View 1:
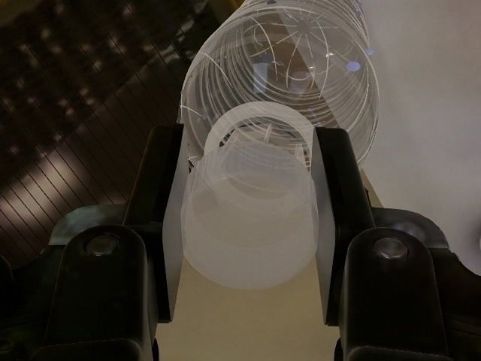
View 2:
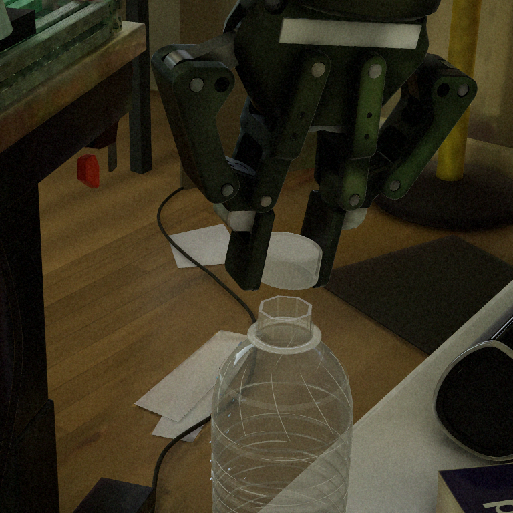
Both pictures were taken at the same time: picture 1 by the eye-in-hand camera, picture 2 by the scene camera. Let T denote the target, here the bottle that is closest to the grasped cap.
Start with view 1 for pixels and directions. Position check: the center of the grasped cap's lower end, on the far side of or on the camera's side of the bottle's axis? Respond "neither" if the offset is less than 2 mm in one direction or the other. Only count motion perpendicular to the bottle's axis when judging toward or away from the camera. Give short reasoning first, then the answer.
View 1: leading end at (249, 200), bottle at (257, 182)
View 2: leading end at (283, 274), bottle at (285, 307)
Let g be the gap along the axis, d the offset away from view 1's camera, and s the offset to the right in view 1
s ≈ -0.4 mm
In view 1 it looks 4.3 mm out along the axis: 0.46 g + 0.89 d = 4.3
In view 2 it looks 14.3 mm out along the axis: 0.89 g - 0.45 d + 0.1 s = 14.3
Solving: g = 14.7 mm, d = -2.8 mm
=> camera's side
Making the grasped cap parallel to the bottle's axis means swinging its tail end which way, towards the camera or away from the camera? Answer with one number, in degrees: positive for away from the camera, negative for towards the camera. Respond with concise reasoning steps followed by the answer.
Leading end at (249, 200)
10 mm back along its center line: (248, 226)
If it were straight, that would be at (242, 223)
The difference has a component of 1.0 px away from the camera
At about 4.2 px/mm, that's 1.0 / 4.2 = 0.2 mm
Its tail end leans asin(0.2 / 10) = 1° that way, so its leading end points towards the camera
=> -1
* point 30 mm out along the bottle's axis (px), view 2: (287, 244)
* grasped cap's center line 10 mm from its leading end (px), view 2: (287, 252)
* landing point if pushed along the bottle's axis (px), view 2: (283, 304)
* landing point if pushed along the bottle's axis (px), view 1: (258, 171)
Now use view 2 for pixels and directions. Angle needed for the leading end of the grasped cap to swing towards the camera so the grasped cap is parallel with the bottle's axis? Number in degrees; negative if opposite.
0
